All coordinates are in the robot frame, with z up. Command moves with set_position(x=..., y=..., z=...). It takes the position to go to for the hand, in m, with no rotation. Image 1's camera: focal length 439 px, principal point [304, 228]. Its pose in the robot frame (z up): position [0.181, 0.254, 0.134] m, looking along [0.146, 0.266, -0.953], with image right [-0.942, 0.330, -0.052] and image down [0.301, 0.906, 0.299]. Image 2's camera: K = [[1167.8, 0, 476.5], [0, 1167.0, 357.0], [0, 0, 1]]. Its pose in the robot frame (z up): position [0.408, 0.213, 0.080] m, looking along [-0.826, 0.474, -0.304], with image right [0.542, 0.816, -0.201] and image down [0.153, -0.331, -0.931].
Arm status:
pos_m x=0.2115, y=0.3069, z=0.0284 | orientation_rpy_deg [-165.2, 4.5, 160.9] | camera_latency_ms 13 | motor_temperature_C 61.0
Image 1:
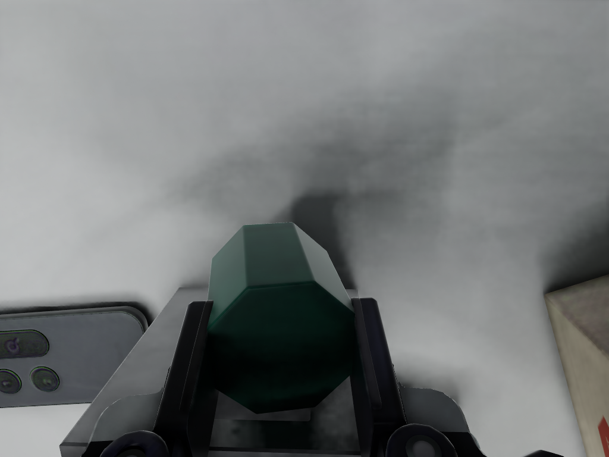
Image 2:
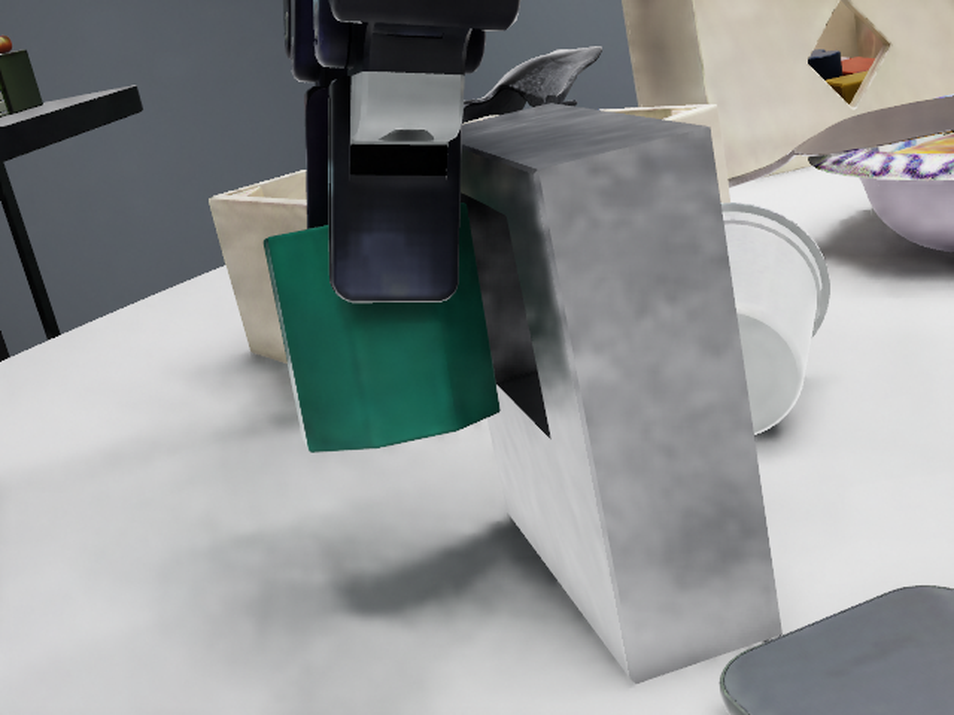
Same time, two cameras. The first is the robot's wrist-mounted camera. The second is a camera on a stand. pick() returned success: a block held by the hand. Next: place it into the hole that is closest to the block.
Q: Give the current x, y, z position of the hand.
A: x=0.2115, y=0.3069, z=0.0284
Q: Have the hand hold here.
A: set_position(x=0.2115, y=0.3069, z=0.0284)
